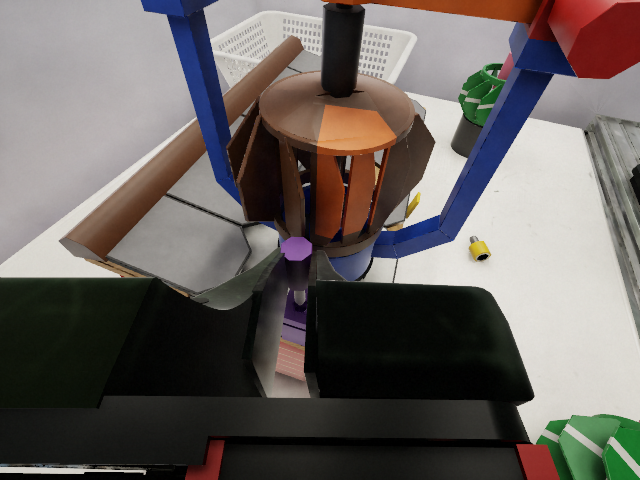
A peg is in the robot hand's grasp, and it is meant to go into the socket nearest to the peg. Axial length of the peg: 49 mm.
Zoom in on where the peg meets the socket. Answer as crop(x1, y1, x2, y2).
crop(250, 250, 350, 350)
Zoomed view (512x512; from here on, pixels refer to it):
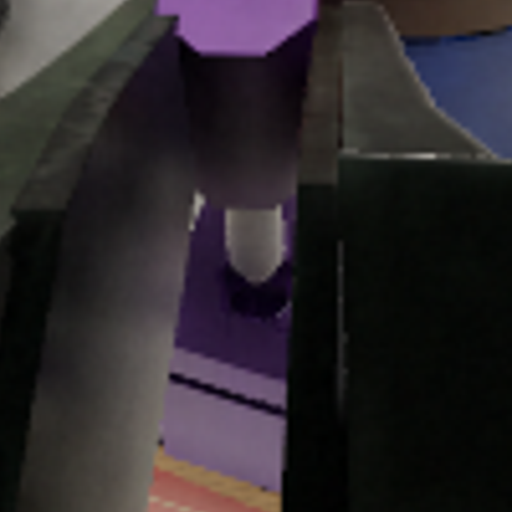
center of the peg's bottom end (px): x=257, y=271
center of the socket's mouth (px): x=259, y=284
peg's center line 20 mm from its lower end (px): x=250, y=172
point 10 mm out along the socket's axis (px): x=258, y=242
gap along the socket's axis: 3.3 mm
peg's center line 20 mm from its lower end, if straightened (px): x=254, y=178
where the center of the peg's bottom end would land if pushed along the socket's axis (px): x=258, y=284
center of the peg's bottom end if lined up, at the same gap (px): x=259, y=271

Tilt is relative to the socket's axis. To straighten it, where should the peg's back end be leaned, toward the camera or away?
It should be leaned toward the camera.

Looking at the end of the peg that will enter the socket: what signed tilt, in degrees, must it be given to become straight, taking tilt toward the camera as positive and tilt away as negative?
-2°
